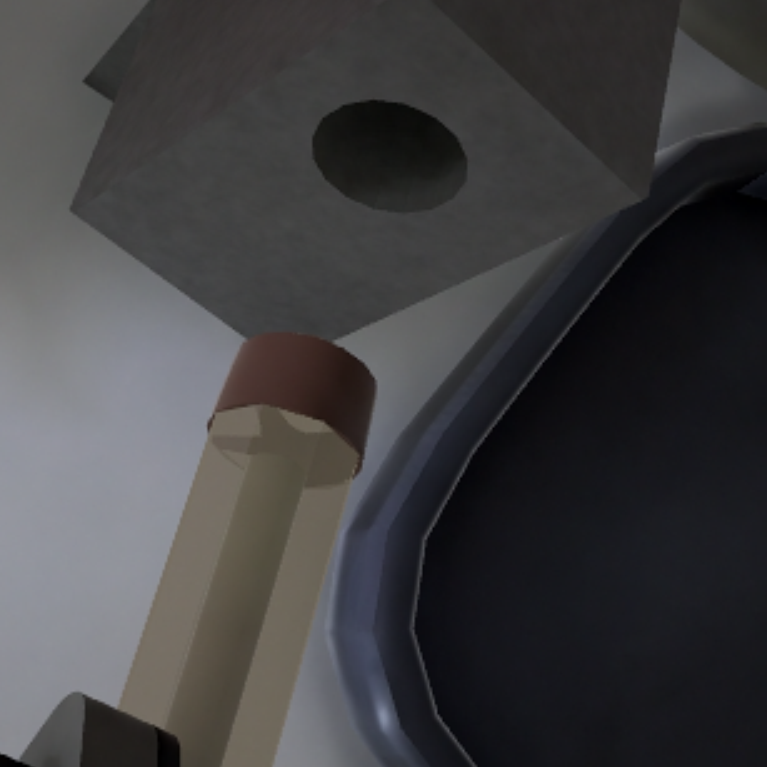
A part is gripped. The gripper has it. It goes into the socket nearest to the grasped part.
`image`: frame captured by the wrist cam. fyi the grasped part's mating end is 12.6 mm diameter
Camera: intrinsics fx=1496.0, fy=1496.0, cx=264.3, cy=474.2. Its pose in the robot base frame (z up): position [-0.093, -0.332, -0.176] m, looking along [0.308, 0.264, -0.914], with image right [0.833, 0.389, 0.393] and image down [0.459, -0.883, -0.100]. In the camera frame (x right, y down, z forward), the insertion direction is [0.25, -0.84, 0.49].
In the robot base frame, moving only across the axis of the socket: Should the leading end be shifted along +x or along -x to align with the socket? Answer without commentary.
+x

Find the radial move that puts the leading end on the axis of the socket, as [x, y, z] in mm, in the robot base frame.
[2.6, -0.4, -1.8]

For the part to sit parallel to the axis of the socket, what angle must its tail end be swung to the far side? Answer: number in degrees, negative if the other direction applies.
-2

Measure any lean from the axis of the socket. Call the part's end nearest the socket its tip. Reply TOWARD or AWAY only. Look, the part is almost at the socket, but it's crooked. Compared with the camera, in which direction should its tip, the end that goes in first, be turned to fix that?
AWAY

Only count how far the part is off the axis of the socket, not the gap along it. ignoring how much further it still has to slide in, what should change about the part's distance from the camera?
make it farther

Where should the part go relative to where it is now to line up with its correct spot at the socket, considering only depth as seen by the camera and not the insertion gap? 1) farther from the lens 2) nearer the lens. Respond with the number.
1

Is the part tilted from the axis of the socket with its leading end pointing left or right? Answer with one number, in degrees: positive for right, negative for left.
1

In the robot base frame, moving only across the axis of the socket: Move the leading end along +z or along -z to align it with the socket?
-z

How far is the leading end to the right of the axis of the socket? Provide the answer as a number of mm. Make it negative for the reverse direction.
-1.7

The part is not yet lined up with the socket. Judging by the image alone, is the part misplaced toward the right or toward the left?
Toward the left

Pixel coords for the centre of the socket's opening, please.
(389,158)

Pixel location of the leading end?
(312,355)

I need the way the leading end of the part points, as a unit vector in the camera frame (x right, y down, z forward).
[0.26, -0.85, 0.46]

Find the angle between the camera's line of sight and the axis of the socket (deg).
48 degrees

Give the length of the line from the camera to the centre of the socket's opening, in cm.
14.1 cm

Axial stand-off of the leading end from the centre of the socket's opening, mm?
25.0 mm

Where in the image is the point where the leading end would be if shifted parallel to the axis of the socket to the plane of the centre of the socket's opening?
(376,134)

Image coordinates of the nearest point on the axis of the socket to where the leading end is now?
(326,378)

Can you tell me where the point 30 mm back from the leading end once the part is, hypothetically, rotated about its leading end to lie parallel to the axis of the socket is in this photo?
(215,686)
